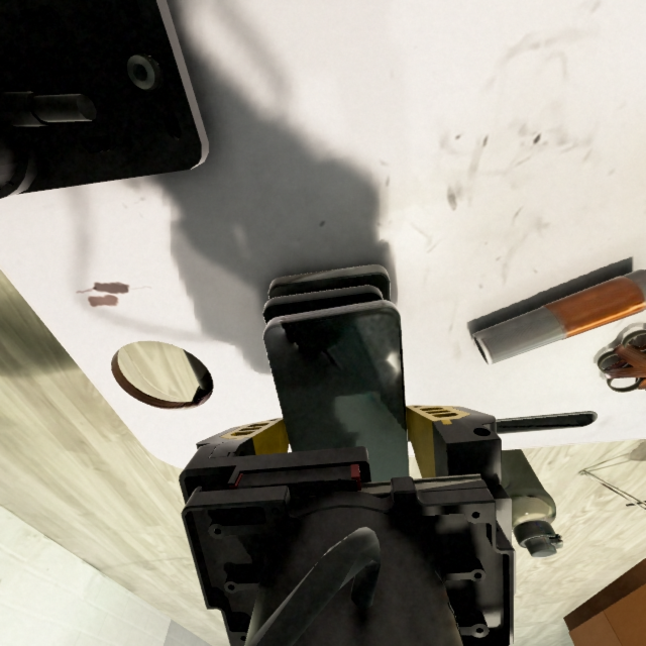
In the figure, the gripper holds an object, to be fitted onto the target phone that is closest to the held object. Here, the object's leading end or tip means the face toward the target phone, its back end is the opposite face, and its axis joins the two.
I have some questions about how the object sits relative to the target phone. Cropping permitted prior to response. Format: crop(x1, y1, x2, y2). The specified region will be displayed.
crop(190, 240, 540, 590)
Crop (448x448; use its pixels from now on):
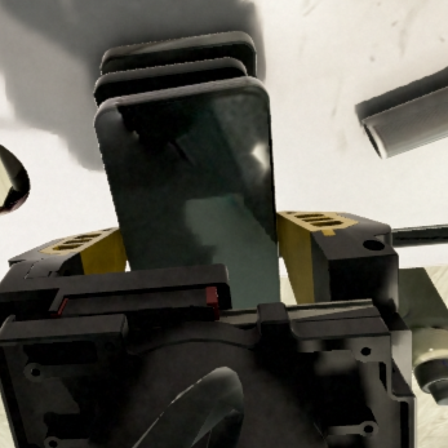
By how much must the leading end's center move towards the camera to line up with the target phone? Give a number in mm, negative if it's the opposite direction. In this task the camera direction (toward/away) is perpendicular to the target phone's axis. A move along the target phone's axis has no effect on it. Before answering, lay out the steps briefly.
Leading end at (198, 225), target phone at (190, 192)
Gap along the axis ≈ 27.0 mm
Pushed straight on, it lands at (196, 185)
Its miss has a component of 6.3 px nearer to the camera
Scale that way ≈ 1.22 px/mm
Offset = 6.3 / 1.22 = 5.2 mm
So: -5.2
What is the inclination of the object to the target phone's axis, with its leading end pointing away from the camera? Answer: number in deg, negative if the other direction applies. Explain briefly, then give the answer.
If it were straight, the object would be seen about 53° from end-on
It's seen about 40° from end-on
Its back end leans 53 - 40 = 13° nearer to the camera, so its leading end points further from the camera
So: +13
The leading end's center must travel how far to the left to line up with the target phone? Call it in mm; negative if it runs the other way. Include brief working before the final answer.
Leading end at (198, 225), target phone at (190, 192)
Gap along the axis ≈ 27.0 mm
Pushed straight on, it lands at (196, 185)
Its miss has a component of 6.2 px to the right
Scale that way ≈ 1.78 px/mm
Offset = 6.2 / 1.78 = 3.5 mm
So: +3.5
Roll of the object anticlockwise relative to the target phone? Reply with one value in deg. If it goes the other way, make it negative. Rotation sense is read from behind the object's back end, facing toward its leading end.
-1
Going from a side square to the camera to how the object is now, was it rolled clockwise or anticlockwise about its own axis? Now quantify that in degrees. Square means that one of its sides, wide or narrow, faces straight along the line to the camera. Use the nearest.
3° anticlockwise
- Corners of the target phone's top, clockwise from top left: (88, 86), (247, 63), (259, 265), (153, 275)
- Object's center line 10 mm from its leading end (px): (200, 240)
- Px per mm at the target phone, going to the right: 1.8
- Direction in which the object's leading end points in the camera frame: [0.01, -0.40, 0.92]
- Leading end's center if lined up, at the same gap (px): (192, 232)
